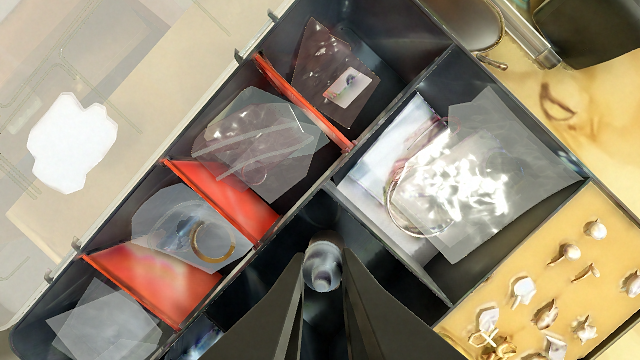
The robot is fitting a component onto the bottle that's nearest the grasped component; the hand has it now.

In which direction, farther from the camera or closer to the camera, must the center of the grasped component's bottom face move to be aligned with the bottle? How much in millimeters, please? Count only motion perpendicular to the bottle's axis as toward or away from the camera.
farther, 9 mm

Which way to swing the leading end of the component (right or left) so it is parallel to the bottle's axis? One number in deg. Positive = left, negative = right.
0
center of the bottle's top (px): (327, 277)
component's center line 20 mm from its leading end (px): (322, 282)
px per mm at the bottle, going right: 2.3
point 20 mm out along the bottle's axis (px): (326, 303)
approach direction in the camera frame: [0.04, -0.09, 0.99]
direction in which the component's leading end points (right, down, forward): [0.04, -0.09, 1.00]
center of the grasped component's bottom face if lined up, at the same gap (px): (327, 280)
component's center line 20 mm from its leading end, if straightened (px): (322, 282)
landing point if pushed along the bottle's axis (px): (323, 257)
